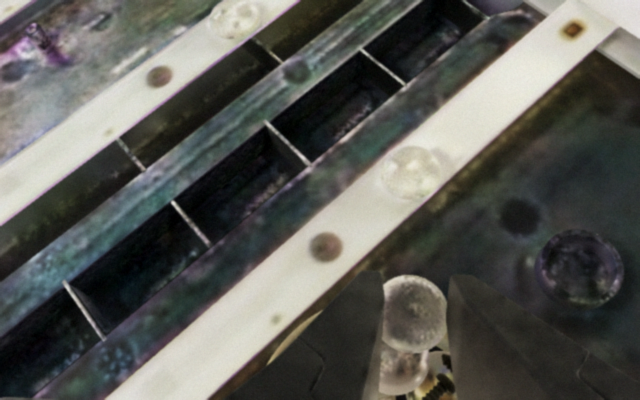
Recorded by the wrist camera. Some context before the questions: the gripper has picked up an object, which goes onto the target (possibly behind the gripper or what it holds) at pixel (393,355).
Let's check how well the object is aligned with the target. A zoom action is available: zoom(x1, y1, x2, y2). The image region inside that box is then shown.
zoom(300, 200, 500, 400)
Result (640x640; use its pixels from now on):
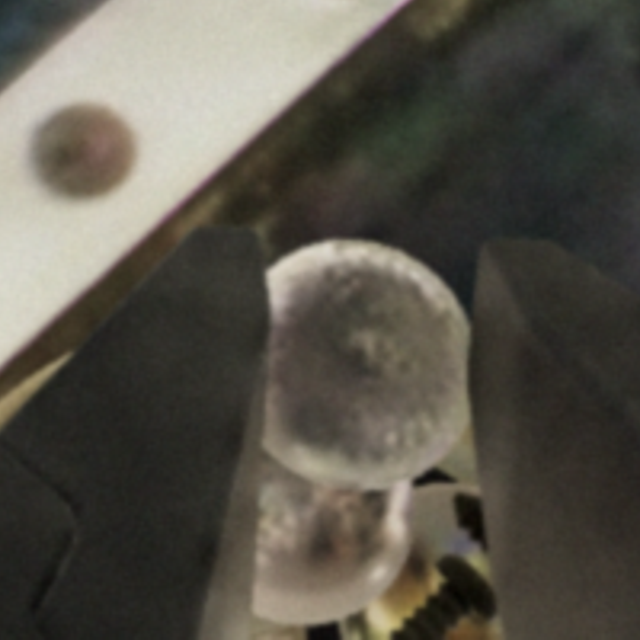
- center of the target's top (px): (299, 497)
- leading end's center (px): (351, 364)
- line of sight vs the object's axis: 12 degrees
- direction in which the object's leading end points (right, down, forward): [0.02, 0.36, 0.93]
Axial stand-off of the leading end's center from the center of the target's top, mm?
Can't tell exactly when looking along the axis: probably 0 to 12 mm. A side view would settle it.
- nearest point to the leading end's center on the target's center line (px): (303, 474)
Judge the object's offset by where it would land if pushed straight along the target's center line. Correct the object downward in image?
Yes
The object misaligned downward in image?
No
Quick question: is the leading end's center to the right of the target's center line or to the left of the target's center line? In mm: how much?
3 mm right
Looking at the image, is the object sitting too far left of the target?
No
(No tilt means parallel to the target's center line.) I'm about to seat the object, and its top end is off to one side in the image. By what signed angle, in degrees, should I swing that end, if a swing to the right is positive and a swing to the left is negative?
-4°
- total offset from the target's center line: 8 mm
